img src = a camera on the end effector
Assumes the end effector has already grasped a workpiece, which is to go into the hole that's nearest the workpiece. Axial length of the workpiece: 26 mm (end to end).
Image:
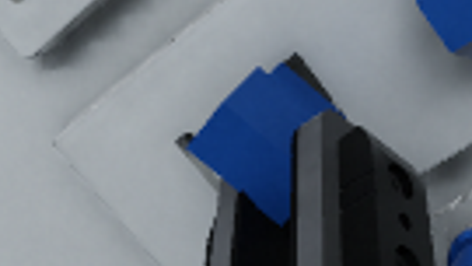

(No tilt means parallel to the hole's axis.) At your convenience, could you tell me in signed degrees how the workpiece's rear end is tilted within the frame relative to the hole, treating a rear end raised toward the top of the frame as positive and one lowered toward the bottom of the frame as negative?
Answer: -5°

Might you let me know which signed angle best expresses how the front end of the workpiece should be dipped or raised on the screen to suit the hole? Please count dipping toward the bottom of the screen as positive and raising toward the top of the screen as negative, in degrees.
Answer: +5°

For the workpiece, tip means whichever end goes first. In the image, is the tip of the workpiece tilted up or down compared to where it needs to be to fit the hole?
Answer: up

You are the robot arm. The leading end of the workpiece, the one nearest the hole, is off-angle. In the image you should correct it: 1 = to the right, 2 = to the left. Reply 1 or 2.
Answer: 2

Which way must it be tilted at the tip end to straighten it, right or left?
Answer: left
